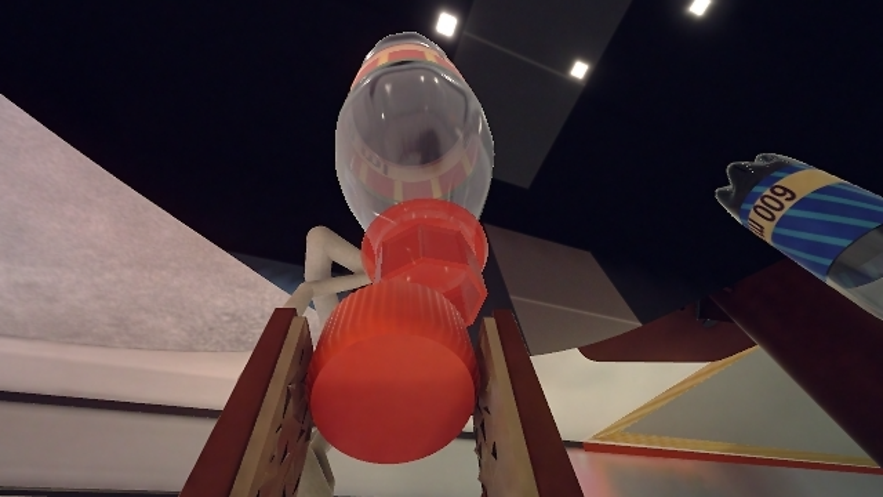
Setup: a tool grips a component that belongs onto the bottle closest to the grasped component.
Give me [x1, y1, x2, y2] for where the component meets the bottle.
[210, 157, 550, 497]
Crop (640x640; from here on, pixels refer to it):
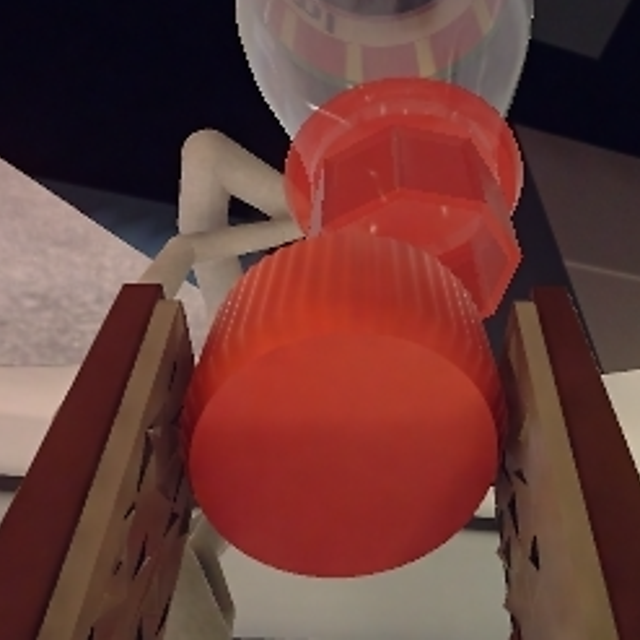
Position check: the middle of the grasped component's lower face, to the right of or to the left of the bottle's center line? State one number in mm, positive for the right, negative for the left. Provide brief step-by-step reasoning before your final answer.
Leading end at [349, 356], bottle at [414, 273]
Gap along the axis ≈ 6.6 mm
Pushed straight on, it lands at [349, 311]
Its miss has a component of 66.0 px to the left
Scale that way ≈ 8.59 px/mm
Offset = 66.0 / 8.59 = 7.7 mm
Answer: -7.7
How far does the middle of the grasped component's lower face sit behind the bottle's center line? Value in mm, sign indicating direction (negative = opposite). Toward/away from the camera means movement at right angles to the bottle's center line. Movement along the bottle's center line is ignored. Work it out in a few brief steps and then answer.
Leading end at [349, 356], bottle at [414, 273]
Gap along the axis ≈ 6.6 mm
Pushed straight on, it lands at [349, 311]
Its miss has a component of 34.3 px away from the viewer
Scale that way ≈ 5.99 px/mm
Offset = 34.3 / 5.99 = 5.7 mm
Answer: 5.7
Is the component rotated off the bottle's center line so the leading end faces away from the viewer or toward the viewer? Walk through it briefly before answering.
Leading end at [349, 356]
10 mm back along its center line: [348, 418]
If it were straight, that would be at [349, 439]
The difference has a component of 17.2 px toward the viewer
At about 5.93 px/mm, that's 17.2 / 5.93 = 2.9 mm
Its tail end leans asin(2.9 / 10) = 17° that way, so its leading end points away from the viewer
Answer: Away
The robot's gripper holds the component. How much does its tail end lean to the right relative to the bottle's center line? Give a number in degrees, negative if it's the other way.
1
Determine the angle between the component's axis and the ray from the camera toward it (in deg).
35 degrees
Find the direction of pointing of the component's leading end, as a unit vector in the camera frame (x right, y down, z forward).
[-0.11, -0.33, 0.94]
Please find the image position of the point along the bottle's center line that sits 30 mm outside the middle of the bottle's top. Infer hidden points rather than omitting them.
[441, 545]
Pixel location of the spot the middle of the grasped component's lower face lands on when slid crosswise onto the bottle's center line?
[418, 317]
